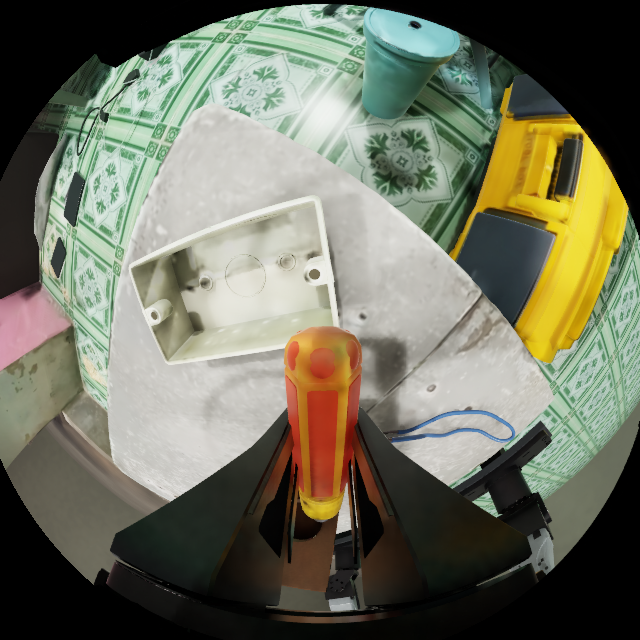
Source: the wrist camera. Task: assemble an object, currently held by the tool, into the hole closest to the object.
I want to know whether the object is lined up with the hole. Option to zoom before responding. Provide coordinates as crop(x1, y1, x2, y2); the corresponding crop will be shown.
crop(230, 400, 410, 580)
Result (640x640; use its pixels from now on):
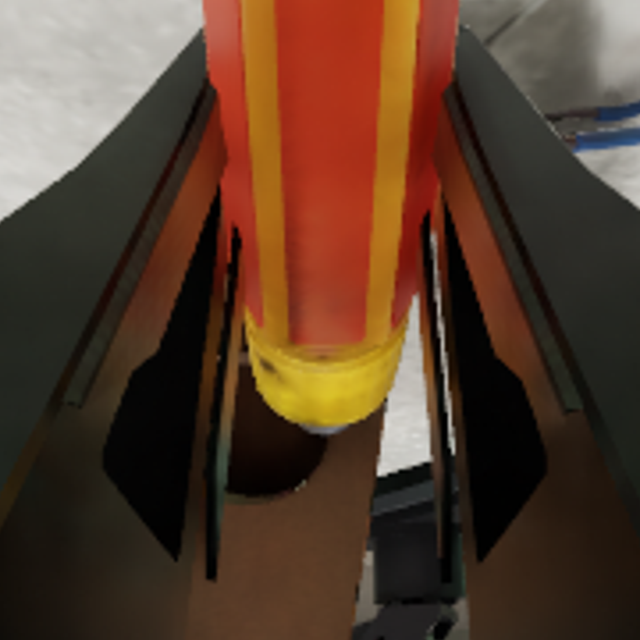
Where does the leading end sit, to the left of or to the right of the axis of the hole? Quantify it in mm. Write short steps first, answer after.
Leading end at (325, 409), hole at (242, 428)
Gap along the axis ≈ 2.8 mm
Pushed straight in, it lands at (325, 409)
Its miss has a component of 82.2 px to the right
Scale that way ≈ 6.44 px/mm
Offset = 82.2 / 6.44 = 12.8 mm
Answer: right, 12.8 mm
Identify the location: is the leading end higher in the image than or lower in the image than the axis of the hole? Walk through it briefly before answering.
Leading end at (325, 409), hole at (242, 428)
Gap along the axis ≈ 2.8 mm
Pushed straight in, it lands at (325, 409)
Its miss has a component of 20.6 px toward the top of the picture
Scale that way ≈ 5.74 px/mm
Offset = 20.6 / 5.74 = 3.6 mm
Answer: higher
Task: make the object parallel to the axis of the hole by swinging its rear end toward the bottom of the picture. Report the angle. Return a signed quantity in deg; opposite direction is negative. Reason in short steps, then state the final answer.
Leading end at (325, 409)
50 mm back along its center line: (325, 223)
If it were straight, that would be at (320, 395)
The difference has a component of 178.8 px toward the top of the picture
At about 8.51 px/mm, that's 178.8 / 8.51 = 21.0 mm
Its rear end leans asin(21.0 / 50) = 25° that way, so its leading end points toward the bottom of the picture
Answer: 25
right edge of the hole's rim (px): (330, 430)
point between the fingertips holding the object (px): (327, 70)
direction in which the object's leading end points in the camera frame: [0.00, 0.96, 0.29]
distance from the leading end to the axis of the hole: 13.3 mm
